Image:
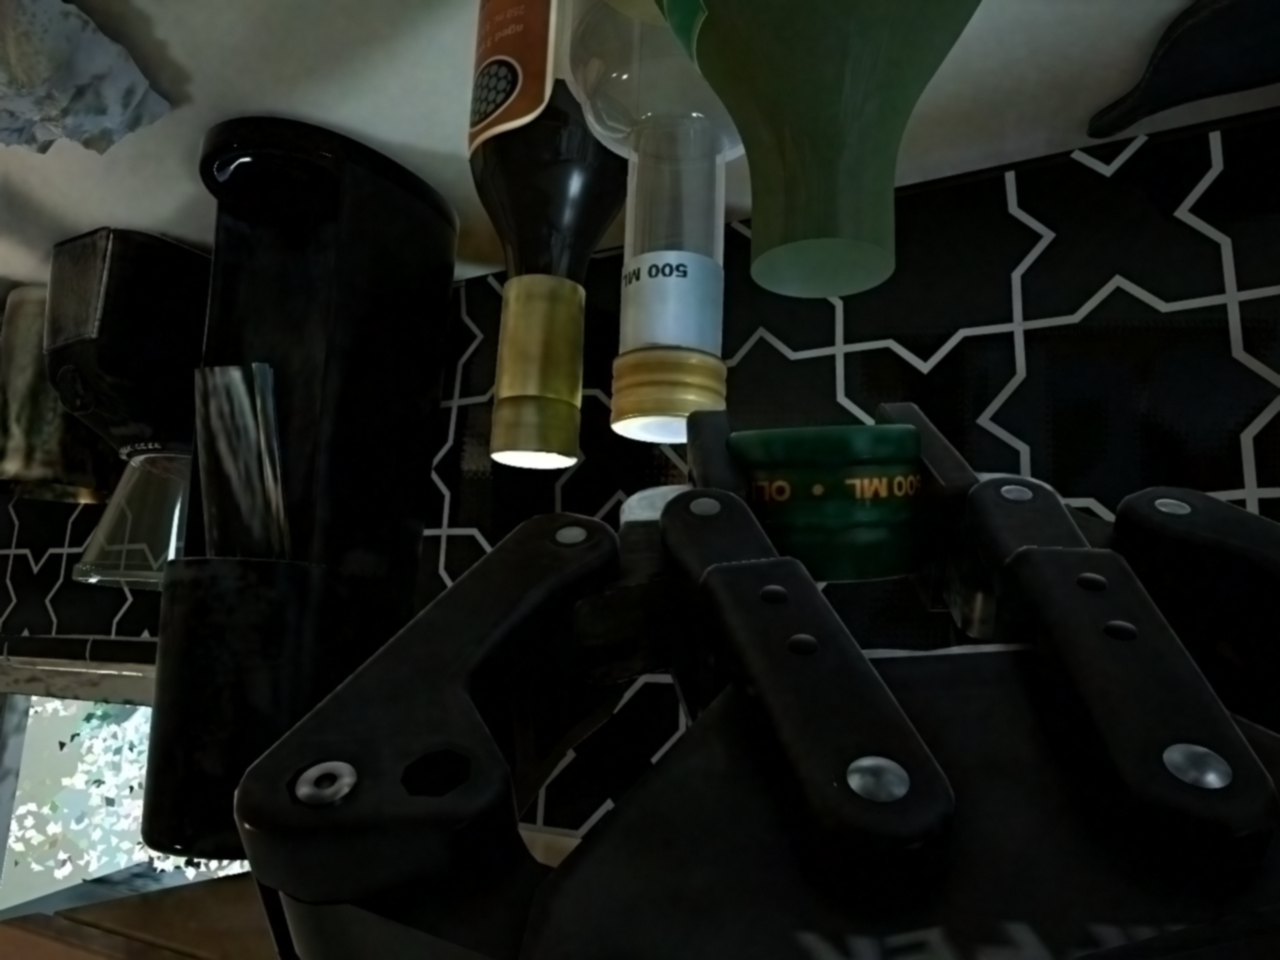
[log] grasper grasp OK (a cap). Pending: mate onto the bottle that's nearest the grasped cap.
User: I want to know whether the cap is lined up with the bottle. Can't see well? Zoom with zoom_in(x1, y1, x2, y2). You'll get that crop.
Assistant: zoom_in(470, 110, 1030, 670)
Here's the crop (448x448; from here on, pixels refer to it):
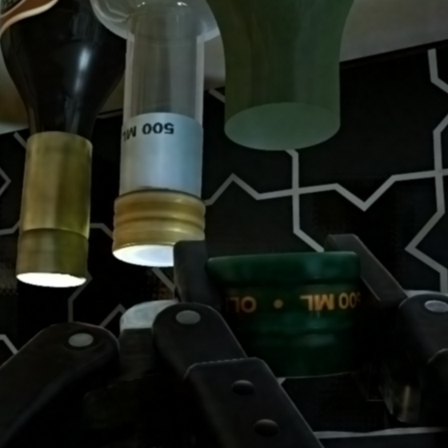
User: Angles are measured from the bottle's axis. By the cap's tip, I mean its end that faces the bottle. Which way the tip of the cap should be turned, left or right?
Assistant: It should be turned to the right.
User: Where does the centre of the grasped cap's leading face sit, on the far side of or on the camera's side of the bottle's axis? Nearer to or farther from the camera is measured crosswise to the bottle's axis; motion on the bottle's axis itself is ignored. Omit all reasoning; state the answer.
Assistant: Camera's side
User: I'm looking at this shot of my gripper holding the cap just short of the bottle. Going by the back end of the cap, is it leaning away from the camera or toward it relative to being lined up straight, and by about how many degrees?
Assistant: Away from the camera, 13°
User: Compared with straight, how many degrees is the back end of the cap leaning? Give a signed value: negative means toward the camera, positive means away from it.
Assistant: +13°
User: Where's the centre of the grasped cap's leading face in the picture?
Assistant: x=280, y=255
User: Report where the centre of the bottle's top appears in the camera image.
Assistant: x=281, y=128
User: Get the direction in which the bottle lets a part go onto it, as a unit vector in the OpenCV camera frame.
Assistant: [0.04, -0.98, 0.19]
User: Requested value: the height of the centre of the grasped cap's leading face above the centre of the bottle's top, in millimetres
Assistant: 31.2 mm
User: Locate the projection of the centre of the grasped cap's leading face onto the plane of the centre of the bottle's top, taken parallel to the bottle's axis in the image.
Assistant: x=280, y=113
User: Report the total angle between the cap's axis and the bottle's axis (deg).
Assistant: 13°
